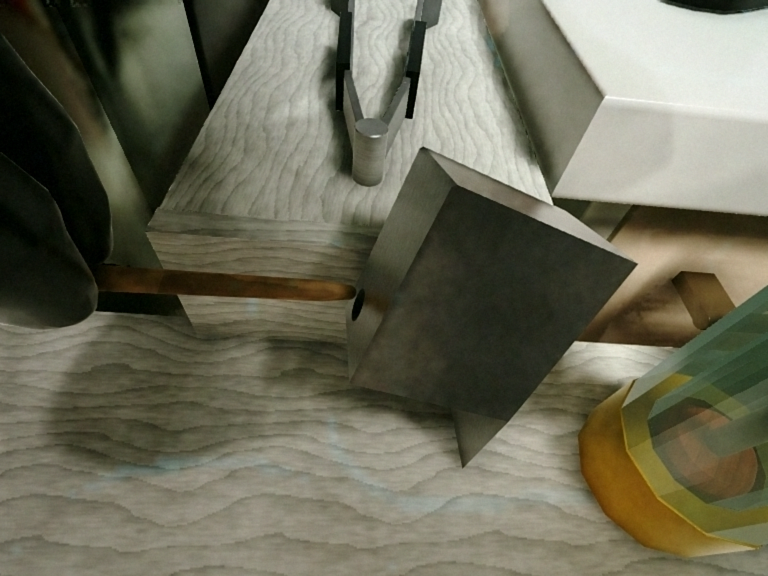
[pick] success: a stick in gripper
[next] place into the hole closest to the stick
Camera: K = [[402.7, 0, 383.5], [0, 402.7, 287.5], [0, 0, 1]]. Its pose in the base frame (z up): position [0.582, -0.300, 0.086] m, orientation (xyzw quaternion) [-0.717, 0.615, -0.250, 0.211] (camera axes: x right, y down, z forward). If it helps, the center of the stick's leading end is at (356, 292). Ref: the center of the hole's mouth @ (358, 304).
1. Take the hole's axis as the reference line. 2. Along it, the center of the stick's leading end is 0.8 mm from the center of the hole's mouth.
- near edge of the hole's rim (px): (362, 306)
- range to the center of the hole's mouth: 9.6 cm
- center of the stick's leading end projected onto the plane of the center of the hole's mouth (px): (359, 293)

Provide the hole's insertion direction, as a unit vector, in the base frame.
[0.07, -0.94, -0.33]

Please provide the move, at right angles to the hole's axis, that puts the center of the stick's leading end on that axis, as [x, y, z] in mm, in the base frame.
[-3.3, -0.2, 0.1]

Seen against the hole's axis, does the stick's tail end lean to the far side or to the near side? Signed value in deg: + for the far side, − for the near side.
-5

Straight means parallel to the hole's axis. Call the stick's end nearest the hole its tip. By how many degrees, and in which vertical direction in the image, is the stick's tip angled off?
13° up

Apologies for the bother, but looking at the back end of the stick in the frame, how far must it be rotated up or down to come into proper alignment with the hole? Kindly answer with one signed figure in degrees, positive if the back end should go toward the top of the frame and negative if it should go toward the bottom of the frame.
+13°

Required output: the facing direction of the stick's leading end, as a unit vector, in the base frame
[0.30, -0.92, -0.25]

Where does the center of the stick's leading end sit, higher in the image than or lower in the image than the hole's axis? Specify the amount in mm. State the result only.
higher, 3 mm

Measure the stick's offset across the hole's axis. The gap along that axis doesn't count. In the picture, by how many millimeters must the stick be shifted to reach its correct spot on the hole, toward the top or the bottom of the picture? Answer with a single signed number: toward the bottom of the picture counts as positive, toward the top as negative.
+3 mm

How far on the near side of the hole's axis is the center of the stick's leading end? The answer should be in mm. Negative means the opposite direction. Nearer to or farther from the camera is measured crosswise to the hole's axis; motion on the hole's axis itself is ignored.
-2

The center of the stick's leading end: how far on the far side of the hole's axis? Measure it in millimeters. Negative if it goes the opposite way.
2

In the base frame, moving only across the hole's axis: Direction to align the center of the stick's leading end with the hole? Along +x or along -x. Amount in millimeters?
-x, 3 mm
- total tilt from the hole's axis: 14°
